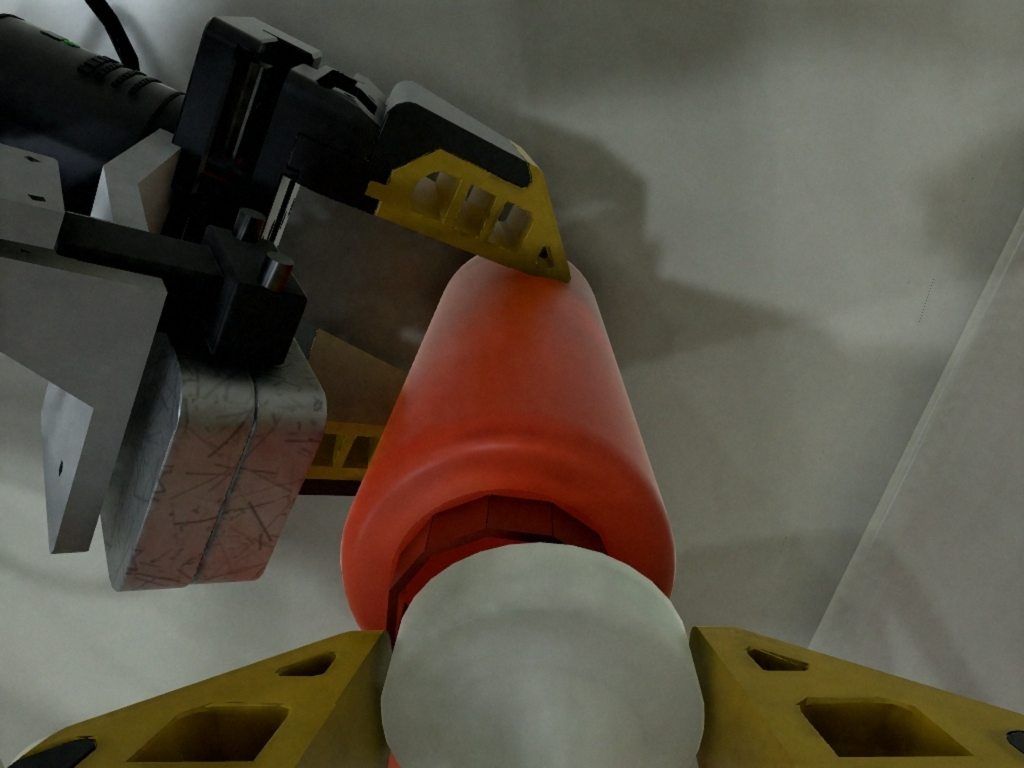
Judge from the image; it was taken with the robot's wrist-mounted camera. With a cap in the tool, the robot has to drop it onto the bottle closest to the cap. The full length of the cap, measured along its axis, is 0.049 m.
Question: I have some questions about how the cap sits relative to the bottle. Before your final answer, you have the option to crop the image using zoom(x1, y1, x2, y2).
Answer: zoom(340, 148, 960, 768)
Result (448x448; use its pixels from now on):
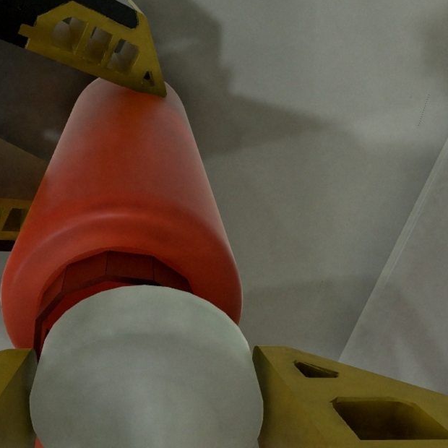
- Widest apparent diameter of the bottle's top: 173 px
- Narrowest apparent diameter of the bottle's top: 136 px
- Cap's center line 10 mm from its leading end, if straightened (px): (146, 410)

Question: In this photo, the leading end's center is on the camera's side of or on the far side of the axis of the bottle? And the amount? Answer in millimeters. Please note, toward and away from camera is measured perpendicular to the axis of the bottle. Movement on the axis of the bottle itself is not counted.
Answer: 1 mm to the far side

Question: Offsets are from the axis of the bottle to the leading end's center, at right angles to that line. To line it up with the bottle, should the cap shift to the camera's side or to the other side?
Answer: the camera's side
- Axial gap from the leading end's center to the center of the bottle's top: 3 mm
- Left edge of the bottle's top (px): (31, 348)
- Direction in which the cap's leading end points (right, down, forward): [0.05, -0.39, 0.92]
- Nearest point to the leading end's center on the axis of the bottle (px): (118, 361)

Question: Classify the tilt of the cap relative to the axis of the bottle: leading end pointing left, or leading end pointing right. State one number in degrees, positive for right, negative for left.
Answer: 2

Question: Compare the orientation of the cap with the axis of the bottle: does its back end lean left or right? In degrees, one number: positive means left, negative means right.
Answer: 2
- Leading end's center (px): (145, 368)
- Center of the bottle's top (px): (118, 349)
